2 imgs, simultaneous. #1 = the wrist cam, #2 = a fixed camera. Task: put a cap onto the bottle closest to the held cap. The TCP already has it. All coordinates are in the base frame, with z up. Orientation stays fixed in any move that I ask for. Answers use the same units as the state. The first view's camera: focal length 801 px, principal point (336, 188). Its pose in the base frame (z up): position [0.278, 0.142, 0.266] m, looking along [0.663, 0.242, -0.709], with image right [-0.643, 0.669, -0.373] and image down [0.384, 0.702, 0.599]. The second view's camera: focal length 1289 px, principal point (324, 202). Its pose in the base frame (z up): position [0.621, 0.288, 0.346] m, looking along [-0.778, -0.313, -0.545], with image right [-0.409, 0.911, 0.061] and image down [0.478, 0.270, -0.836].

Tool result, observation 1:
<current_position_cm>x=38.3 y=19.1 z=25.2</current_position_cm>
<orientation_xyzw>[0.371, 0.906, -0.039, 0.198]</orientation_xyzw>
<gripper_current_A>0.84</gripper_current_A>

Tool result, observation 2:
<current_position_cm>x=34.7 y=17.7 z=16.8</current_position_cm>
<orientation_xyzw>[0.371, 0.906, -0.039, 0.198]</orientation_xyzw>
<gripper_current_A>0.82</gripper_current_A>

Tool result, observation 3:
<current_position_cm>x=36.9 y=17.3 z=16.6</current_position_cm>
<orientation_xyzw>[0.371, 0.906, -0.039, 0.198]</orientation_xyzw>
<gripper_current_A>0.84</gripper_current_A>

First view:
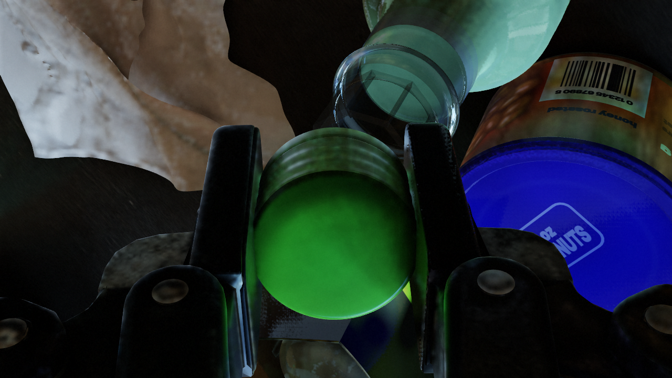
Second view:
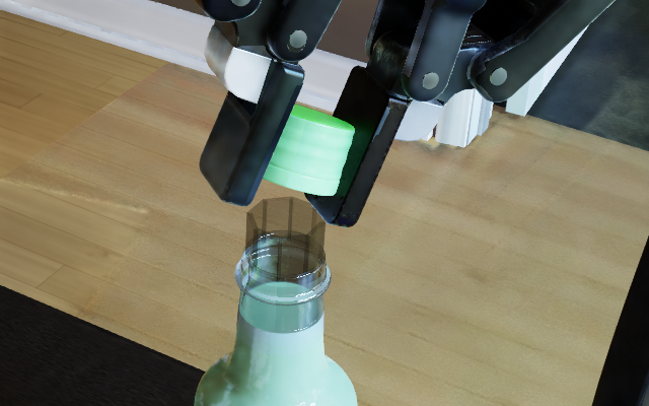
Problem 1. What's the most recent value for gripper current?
0.84 A

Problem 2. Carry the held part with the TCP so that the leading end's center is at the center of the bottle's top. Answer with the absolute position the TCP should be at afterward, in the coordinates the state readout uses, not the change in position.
x=36.9 y=17.3 z=15.4

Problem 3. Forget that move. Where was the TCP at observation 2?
x=34.7 y=17.7 z=16.8
